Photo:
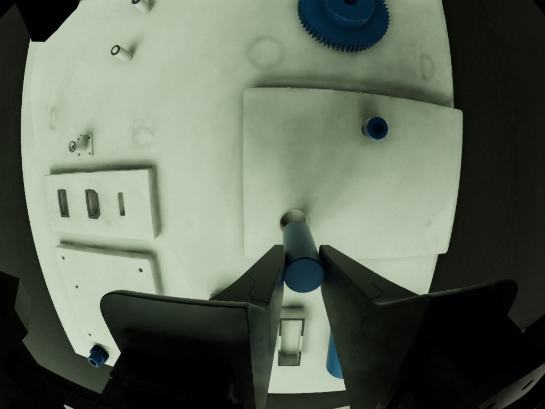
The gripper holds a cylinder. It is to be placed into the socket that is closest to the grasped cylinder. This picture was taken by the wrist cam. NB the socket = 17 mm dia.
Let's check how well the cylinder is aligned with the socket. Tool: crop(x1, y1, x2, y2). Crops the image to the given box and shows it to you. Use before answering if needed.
crop(230, 170, 330, 270)
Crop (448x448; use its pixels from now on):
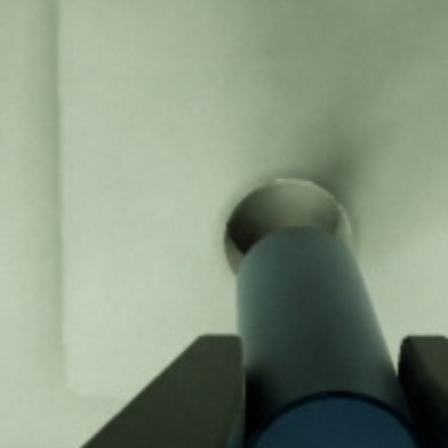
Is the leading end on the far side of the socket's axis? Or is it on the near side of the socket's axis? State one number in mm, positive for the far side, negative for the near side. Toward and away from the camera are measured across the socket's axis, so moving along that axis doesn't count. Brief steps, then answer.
Leading end at (298, 285), socket at (287, 240)
Gap along the axis ≈ 13.3 mm
Pushed straight in, it lands at (292, 253)
Its miss has a component of 12.7 px to the far side
Scale that way ≈ 6.93 px/mm
Offset = 12.7 / 6.93 = 1.8 mm
So: 1.8
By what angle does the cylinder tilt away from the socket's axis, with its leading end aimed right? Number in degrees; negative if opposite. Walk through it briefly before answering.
Leading end at (298, 285)
30 mm back along its center line: (316, 384)
If it were straight, that would be at (318, 384)
The difference has a component of 2.0 px left
At about 9.87 px/mm, that's 2.0 / 9.87 = 0.2 mm
Its rear end leans asin(0.2 / 30) = 0° that way
So: 0
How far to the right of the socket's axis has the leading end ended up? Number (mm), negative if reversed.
0.2
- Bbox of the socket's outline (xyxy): [224, 179, 350, 300]
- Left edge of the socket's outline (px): (225, 253)
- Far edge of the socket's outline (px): (299, 298)
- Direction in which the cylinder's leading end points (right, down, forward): [0.03, -0.22, 0.97]
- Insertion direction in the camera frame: [0.02, -0.23, 0.97]
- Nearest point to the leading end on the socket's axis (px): (294, 272)
